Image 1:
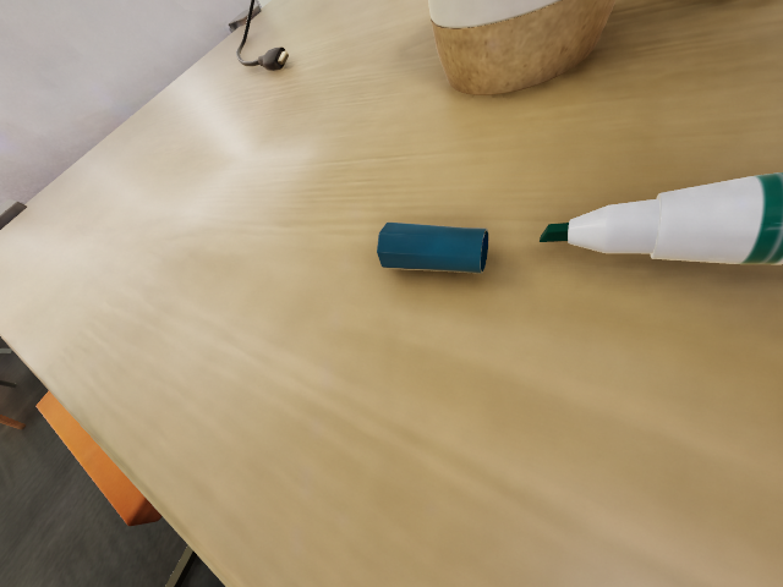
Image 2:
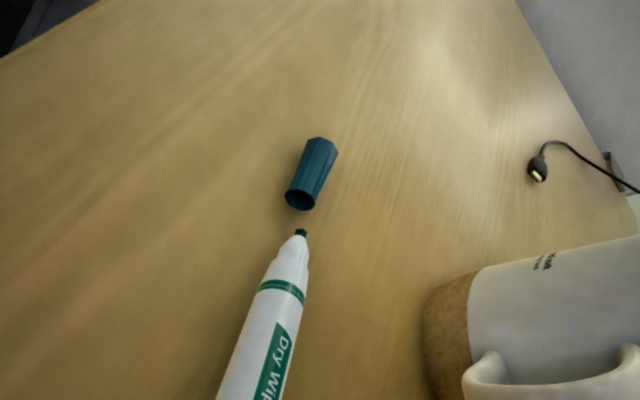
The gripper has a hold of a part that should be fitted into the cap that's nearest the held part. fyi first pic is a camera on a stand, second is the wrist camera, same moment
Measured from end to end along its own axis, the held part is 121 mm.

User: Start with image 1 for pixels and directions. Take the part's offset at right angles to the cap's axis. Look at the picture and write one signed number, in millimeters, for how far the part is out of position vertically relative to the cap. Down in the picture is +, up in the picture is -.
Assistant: -5.4 mm

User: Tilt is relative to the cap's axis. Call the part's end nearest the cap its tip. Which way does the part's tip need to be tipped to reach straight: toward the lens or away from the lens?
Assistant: Toward the lens, by 11°.

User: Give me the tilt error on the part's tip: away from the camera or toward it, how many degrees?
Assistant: Away from the camera, 11°

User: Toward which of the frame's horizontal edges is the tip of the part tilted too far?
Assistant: Toward the bottom edge

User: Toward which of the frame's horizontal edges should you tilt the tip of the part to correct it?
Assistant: Toward the top edge
